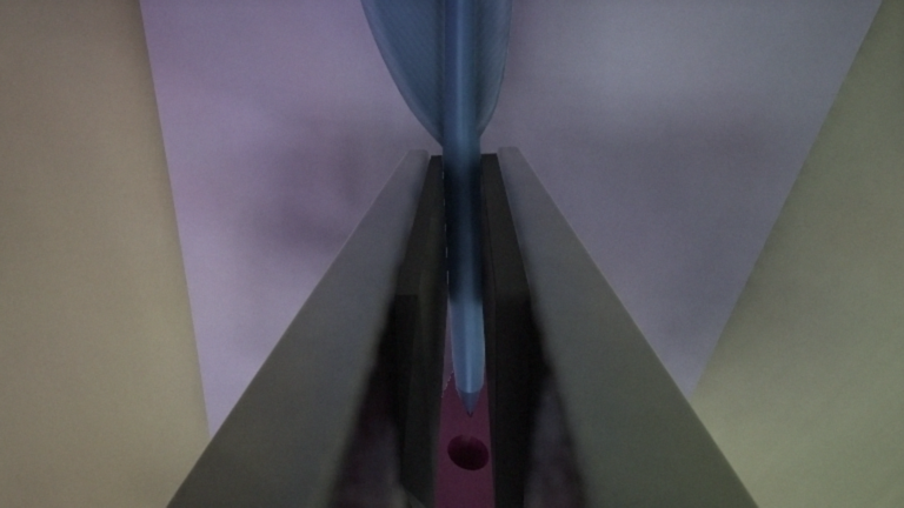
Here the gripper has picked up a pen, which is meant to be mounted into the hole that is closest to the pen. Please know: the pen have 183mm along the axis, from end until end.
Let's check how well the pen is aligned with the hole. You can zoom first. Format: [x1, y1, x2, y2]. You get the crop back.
[360, 280, 580, 500]
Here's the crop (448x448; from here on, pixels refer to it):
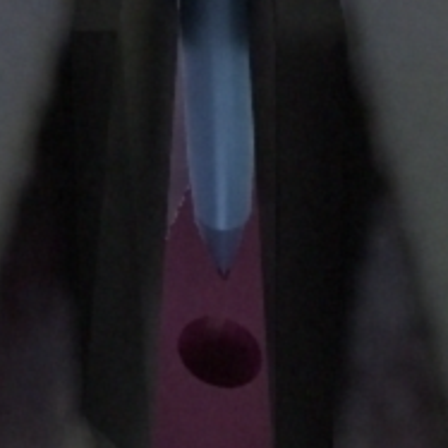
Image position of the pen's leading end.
(224, 278)
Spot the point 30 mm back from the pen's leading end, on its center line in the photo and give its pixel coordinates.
(212, 35)
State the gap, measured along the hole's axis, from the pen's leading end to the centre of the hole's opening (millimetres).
3.4 mm
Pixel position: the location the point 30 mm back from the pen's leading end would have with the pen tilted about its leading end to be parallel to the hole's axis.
(297, 56)
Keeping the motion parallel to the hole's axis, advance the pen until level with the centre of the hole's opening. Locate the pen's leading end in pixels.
(217, 300)
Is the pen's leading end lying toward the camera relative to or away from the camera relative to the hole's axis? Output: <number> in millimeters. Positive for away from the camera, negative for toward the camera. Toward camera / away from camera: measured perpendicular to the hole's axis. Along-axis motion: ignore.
6.3
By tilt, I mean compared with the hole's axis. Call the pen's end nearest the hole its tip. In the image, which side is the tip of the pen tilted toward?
Right
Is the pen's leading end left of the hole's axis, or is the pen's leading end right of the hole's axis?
Left
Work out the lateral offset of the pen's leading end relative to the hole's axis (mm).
6.6 mm
